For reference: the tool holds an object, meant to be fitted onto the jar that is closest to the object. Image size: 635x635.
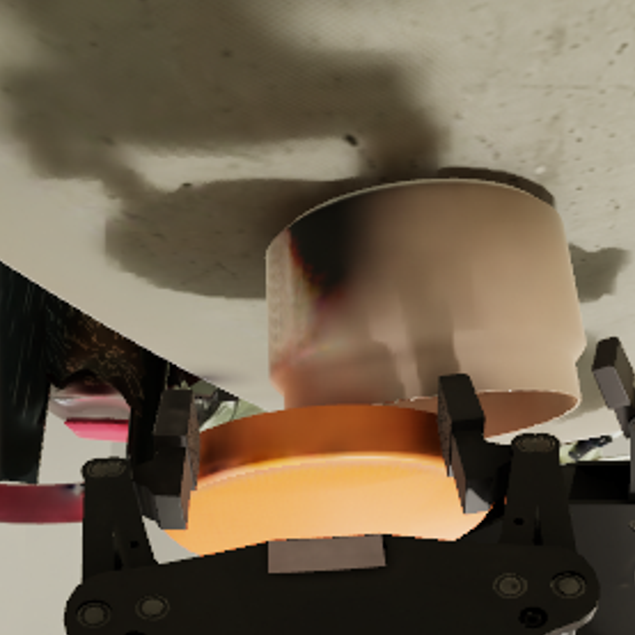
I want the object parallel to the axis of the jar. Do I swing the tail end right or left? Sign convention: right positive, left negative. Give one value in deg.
-2.1

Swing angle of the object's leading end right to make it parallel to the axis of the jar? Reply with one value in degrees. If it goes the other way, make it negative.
2.1

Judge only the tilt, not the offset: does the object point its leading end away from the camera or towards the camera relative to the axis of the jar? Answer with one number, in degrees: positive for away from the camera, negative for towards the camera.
16.3

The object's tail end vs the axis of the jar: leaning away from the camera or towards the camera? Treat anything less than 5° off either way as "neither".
Towards

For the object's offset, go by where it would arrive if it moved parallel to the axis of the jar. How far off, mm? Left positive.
31 mm

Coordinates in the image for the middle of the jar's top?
[433, 425]

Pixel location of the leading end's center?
[324, 479]

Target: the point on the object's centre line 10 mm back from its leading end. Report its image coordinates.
[327, 512]

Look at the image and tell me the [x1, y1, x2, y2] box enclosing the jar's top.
[285, 389, 579, 450]

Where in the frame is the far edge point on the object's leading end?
[338, 532]

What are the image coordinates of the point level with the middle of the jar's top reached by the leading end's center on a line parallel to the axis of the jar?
[322, 432]

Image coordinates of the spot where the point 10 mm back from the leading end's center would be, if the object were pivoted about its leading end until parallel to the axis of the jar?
[326, 514]

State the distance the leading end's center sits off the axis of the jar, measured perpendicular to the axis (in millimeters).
31 mm
